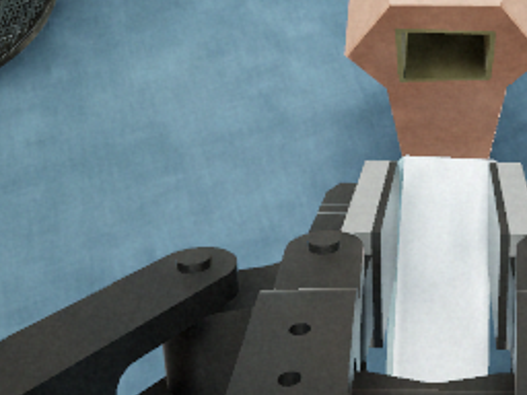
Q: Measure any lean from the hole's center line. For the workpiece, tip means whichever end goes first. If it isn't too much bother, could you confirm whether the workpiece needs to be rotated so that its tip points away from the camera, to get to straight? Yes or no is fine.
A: Yes

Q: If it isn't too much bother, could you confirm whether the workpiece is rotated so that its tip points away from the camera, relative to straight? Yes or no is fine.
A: No
